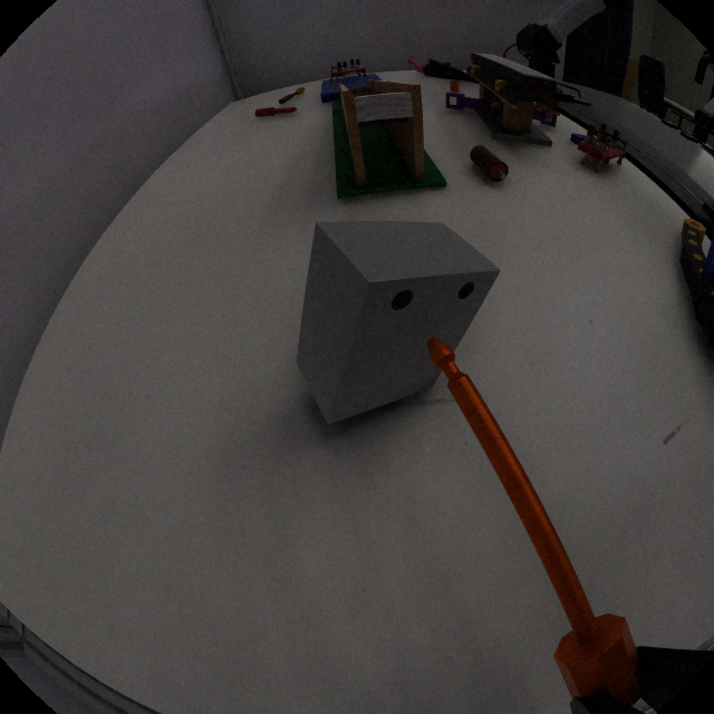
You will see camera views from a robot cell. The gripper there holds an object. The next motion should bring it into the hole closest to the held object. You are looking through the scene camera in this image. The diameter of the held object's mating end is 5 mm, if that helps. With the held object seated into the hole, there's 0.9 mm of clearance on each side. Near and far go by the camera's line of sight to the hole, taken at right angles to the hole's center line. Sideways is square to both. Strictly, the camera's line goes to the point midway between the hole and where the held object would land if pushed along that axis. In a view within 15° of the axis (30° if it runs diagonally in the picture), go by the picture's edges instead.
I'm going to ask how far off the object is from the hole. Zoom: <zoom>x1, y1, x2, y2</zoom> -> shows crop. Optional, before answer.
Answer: <zoom>280, 240, 540, 500</zoom>
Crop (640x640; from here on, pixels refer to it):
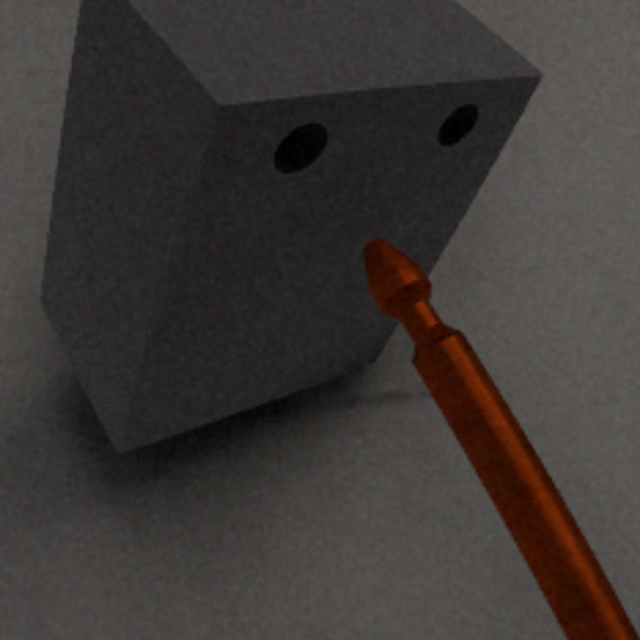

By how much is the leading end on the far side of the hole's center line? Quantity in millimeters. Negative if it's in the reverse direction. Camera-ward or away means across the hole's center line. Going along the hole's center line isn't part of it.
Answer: -5.0

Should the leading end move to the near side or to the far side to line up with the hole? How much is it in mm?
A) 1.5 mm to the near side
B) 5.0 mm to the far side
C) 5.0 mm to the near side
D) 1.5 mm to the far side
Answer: B

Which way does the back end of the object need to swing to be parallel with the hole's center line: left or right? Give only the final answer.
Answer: Right

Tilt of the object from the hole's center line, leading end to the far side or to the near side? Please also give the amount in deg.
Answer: Near side, 1°
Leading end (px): (371, 243)
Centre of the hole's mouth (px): (301, 148)
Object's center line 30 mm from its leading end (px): (550, 541)
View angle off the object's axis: 65°
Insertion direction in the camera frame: [-0.47, -0.71, 0.52]
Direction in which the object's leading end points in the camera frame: [-0.39, -0.79, 0.48]
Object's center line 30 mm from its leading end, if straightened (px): (585, 516)
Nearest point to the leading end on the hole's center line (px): (393, 255)
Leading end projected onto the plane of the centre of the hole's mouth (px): (276, 132)
